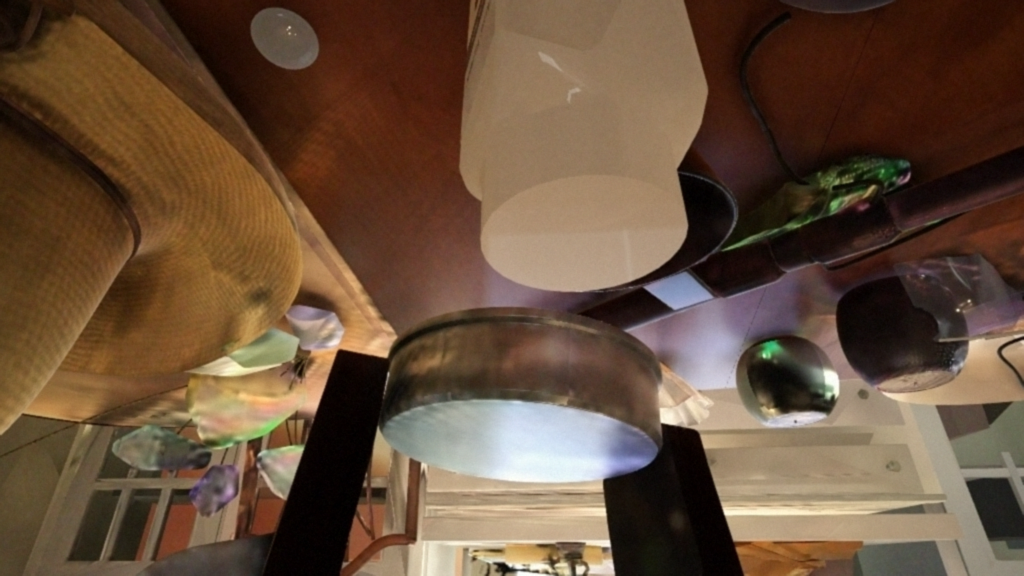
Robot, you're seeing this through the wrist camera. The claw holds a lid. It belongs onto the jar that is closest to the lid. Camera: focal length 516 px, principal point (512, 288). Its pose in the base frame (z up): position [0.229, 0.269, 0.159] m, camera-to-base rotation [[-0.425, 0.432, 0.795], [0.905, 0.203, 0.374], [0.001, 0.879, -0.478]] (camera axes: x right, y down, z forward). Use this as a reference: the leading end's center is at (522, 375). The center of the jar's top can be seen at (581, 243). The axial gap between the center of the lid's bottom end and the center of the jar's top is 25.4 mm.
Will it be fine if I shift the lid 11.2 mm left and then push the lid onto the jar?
No. That move goes the wrong way. Tilt the lid's back end 4° right and 5° away from the camera, pivoting on its leading end. Shift the lid 11.2 mm right. Then slide it straight on.
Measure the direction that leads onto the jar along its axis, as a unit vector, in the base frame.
[0.00, 0.00, -1.00]
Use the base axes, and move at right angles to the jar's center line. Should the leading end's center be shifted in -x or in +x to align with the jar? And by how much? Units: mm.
-x, 5.2 mm
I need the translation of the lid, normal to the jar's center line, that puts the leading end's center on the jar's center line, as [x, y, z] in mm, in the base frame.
[-5.2, 9.9, 0.0]
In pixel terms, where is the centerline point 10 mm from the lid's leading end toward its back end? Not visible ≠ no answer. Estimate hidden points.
(518, 436)
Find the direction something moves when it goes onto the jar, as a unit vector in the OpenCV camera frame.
[0.00, -0.88, 0.48]
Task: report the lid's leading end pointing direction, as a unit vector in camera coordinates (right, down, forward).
[0.08, -0.84, 0.54]
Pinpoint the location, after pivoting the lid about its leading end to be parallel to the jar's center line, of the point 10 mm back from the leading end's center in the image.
(523, 437)
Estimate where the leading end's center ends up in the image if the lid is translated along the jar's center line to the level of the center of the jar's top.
(521, 245)
